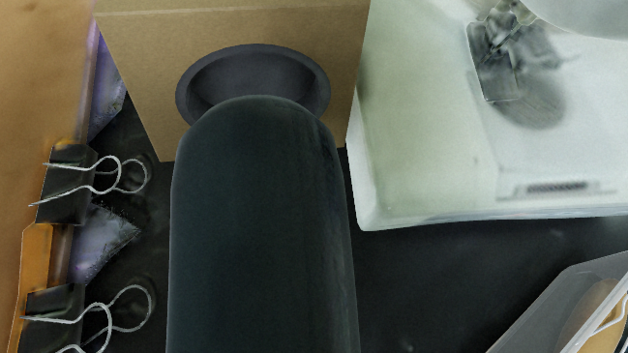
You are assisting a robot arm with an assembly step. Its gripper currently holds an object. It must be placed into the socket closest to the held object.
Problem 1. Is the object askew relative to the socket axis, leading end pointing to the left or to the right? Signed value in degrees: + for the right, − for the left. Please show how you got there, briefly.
Leading end at (257,130)
50 mm back along its center line: (260,290)
If it were straight, that would be at (262,289)
The difference has a component of 2.1 px to the left
At about 3.93 px/mm, that's 2.1 / 3.93 = 0.5 mm
Its back end leans asin(0.5 / 50) = 1° that way, so its leading end points to the right
Answer: +1
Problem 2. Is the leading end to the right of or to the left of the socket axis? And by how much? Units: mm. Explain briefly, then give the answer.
Leading end at (257,130), socket at (255,101)
Gap along the axis ≈ 19.0 mm
Pushed straight in, it lands at (255,90)
Its miss has a component of 0.9 px to the right
Scale that way ≈ 2.61 px/mm
Offset = 0.9 / 2.61 = 0.3 mm
Answer: right, 0.3 mm
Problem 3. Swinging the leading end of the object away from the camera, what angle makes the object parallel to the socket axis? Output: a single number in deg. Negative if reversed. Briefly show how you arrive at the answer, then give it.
If it were straight, the object would be seen about 54° from end-on
It's seen about 54° from end-on
Its back end leans 54 - 54 = 0°
Answer: 0
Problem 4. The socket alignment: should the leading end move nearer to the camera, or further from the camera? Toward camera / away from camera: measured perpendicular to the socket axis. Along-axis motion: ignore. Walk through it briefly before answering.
Leading end at (257,130), socket at (255,101)
Gap along the axis ≈ 19.0 mm
Pushed straight in, it lands at (255,90)
Its miss has a component of 10.7 px nearer to the camera
Scale that way ≈ 1.7 px/mm
Offset = 10.7 / 1.7 = 6.3 mm
Answer: further
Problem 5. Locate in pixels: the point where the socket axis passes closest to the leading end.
(256,141)
